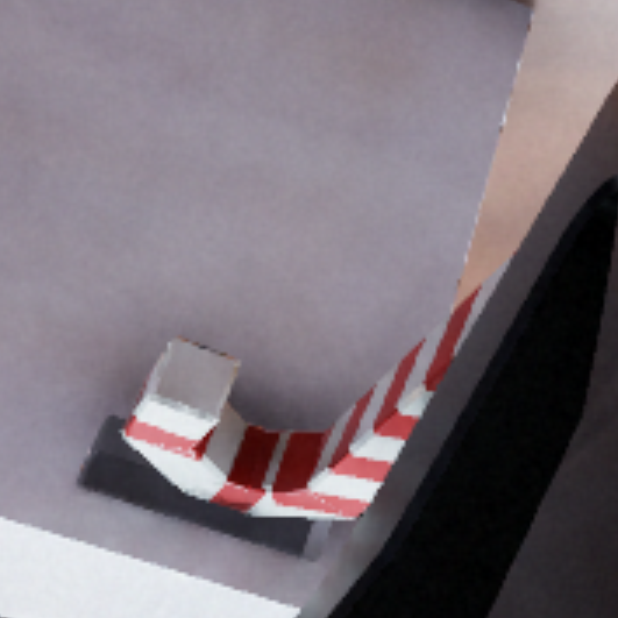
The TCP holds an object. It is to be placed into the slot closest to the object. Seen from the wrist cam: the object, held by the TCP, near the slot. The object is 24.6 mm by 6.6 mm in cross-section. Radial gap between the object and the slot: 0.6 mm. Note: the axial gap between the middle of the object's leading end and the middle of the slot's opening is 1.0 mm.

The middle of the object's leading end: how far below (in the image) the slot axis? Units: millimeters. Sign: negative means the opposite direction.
-1.4
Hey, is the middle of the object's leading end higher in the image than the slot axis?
yes
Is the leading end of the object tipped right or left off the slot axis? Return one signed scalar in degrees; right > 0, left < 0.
-3
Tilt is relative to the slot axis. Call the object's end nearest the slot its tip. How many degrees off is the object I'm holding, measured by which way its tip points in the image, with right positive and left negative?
-3°
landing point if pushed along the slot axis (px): (225, 477)
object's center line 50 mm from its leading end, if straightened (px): (390, 254)
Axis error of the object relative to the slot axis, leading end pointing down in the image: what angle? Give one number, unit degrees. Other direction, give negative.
-1
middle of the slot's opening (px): (213, 489)
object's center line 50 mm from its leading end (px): (423, 271)
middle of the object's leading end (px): (228, 474)
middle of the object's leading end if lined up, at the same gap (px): (216, 486)
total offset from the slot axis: 1.7 mm
